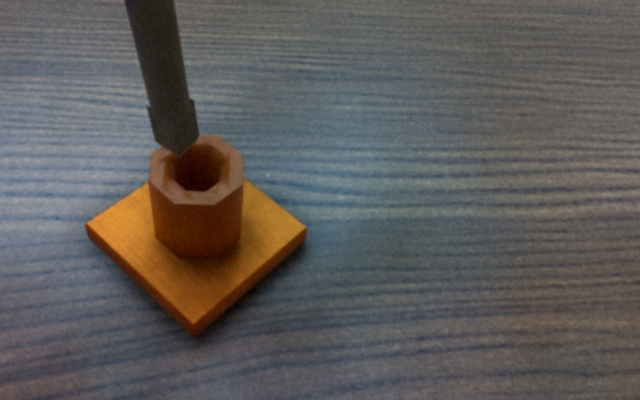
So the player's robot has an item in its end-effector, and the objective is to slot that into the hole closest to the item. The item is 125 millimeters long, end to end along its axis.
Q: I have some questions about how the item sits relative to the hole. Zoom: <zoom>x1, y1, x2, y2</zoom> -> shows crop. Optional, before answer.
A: <zoom>70, 20, 340, 290</zoom>
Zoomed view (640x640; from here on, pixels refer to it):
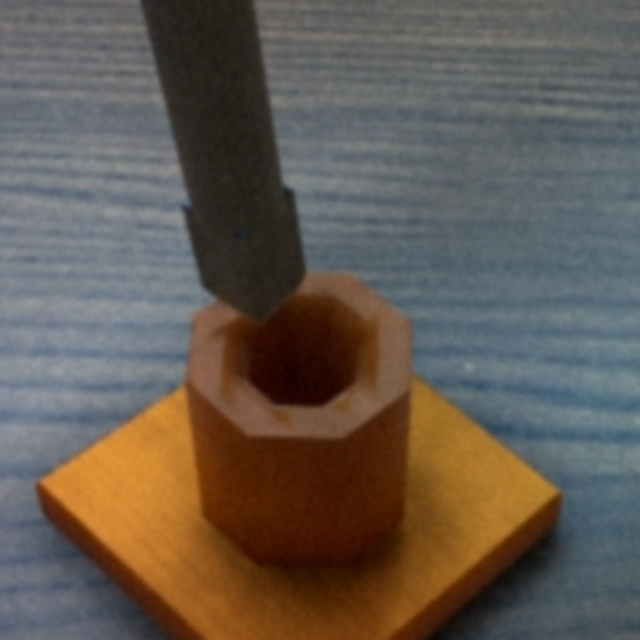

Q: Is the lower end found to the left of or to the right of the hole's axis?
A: Left

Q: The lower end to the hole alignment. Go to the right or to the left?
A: Right

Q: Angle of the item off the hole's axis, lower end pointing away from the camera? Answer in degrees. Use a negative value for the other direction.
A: 4

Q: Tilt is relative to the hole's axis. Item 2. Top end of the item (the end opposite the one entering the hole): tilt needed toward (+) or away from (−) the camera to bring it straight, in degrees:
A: -4°

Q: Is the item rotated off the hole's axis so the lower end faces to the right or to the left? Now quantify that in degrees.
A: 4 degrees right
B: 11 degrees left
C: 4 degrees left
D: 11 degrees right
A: A

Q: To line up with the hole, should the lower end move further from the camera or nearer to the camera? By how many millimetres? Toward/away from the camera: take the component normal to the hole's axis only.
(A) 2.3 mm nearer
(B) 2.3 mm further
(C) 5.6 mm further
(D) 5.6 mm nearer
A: C

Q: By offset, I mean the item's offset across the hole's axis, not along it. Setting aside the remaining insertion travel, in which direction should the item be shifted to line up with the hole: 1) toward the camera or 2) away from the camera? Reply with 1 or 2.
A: 2
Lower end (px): (257, 296)
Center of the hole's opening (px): (301, 350)
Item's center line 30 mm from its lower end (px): (217, 92)
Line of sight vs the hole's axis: 40 degrees
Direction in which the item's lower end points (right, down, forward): [-0.07, 0.54, 0.84]
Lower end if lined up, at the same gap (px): (298, 257)
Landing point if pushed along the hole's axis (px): (264, 388)
